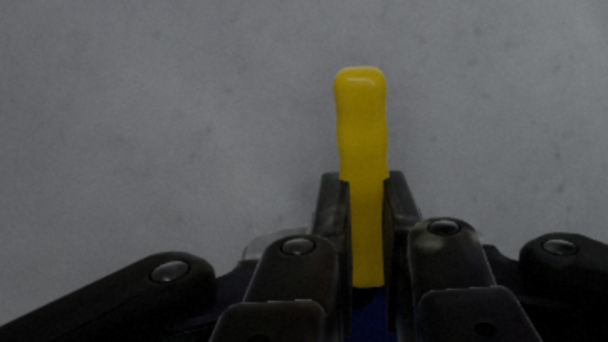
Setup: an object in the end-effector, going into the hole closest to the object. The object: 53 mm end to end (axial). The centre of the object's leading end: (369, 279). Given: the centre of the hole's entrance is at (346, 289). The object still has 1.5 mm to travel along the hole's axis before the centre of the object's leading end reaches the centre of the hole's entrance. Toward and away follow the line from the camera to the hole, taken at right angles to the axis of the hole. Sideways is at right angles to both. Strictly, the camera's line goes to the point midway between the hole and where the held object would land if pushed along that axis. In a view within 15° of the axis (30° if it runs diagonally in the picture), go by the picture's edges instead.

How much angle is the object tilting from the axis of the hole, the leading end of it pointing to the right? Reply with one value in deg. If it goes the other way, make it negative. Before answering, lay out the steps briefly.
Leading end at (369, 279)
50 mm back along its center line: (359, 81)
If it were straight, that would be at (297, 105)
The difference has a component of 69.9 px to the right
At about 4.72 px/mm, that's 69.9 / 4.72 = 14.8 mm
Its back end leans asin(14.8 / 50) = 17° that way, so its leading end points to the left
=> -17
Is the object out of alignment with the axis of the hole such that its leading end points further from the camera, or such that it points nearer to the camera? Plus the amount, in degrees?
nearer, 8°
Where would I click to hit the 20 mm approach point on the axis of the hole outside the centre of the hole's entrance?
(319, 229)
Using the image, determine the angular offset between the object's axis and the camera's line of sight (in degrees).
58°
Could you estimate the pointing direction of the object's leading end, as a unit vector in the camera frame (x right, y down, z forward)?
[0.03, 0.95, 0.30]
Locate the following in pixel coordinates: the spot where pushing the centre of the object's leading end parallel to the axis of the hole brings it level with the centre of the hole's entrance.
(370, 283)
